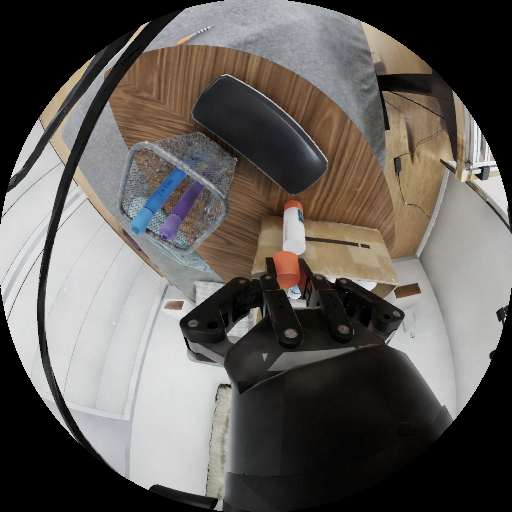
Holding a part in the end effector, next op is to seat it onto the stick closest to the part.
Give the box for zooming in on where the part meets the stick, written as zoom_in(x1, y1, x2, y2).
zoom_in(240, 220, 340, 320)
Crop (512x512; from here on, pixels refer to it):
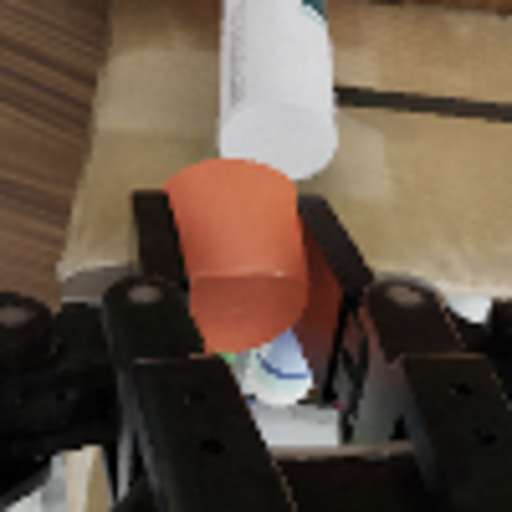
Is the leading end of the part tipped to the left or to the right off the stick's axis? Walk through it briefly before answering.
Leading end at (226, 206)
20 mm back along its center line: (233, 293)
If it were straight, that would be at (221, 294)
The difference has a component of 11.7 px to the right
At about 5.61 px/mm, that's 11.7 / 5.61 = 2.1 mm
Its rear end leans asin(2.1 / 20) = 6° that way, so its leading end points to the left
Answer: Left
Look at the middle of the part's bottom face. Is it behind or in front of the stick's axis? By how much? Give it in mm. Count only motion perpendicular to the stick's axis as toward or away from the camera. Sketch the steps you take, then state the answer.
Leading end at (226, 206), stick at (277, 144)
Gap along the axis ≈ 27.6 mm
Pushed straight on, it lands at (229, 103)
Its miss has a component of 39.8 px toward the viewer
Scale that way ≈ 3.21 px/mm
Offset = 39.8 / 3.21 = 12.4 mm
Answer: In front, 12.4 mm
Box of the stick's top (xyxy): [218, 101, 336, 182]
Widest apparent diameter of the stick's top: 119 px
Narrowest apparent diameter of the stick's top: 80 px
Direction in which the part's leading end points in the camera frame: [0.03, -0.76, 0.65]
